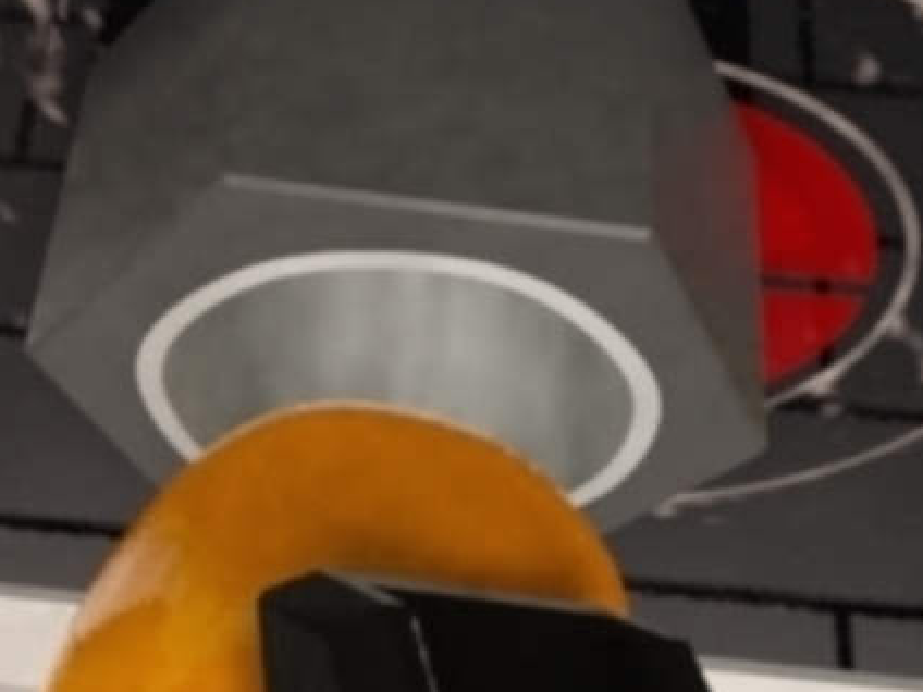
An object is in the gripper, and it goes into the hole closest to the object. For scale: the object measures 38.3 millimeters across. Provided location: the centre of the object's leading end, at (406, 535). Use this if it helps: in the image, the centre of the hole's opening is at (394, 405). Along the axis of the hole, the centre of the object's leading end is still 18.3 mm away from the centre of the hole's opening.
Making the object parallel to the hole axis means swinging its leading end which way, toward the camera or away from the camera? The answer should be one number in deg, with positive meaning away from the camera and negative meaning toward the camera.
-11

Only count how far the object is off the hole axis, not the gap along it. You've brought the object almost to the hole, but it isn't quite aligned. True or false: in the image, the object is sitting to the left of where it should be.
False

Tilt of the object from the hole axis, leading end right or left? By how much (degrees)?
Right, 11°

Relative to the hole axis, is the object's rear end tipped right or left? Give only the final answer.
Left

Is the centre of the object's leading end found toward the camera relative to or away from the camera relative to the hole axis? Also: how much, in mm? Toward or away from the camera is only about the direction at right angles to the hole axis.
Toward, 11 mm

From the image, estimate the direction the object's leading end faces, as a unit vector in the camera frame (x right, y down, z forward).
[0.30, -0.63, 0.72]

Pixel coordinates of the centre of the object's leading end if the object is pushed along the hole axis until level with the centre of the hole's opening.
(423, 331)

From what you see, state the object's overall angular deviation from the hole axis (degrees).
16°
